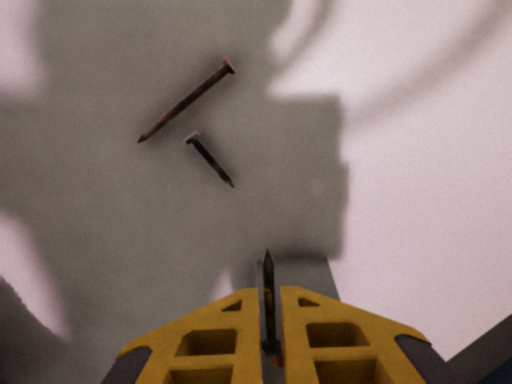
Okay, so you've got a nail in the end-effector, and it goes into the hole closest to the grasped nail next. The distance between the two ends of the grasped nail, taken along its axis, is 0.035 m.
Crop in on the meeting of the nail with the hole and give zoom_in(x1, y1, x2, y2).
zoom_in(180, 240, 320, 380)
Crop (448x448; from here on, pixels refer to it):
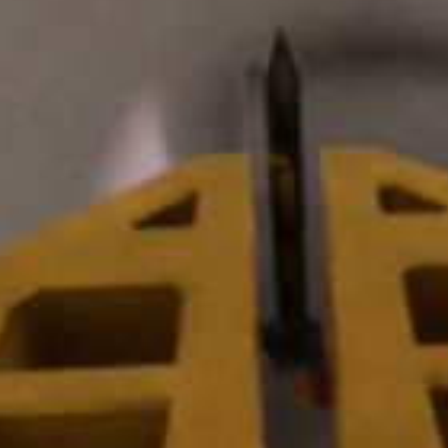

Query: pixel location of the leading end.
[293, 350]

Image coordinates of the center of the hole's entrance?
[324, 376]

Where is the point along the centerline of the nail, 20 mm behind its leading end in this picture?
[286, 178]

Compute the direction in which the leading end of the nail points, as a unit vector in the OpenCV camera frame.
[0.05, 0.90, 0.44]

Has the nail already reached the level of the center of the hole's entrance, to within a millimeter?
no

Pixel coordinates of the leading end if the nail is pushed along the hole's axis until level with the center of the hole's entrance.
[296, 395]

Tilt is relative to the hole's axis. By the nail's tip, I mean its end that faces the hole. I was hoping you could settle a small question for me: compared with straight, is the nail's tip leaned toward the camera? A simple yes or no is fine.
No

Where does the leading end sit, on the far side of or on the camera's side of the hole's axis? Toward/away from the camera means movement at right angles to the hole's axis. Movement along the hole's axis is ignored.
camera's side

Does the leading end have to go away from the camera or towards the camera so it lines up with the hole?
away

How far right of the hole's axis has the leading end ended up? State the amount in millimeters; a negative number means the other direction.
-3

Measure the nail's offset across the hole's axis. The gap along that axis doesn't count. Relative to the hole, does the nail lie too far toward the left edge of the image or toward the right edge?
It lies too far toward the left edge.
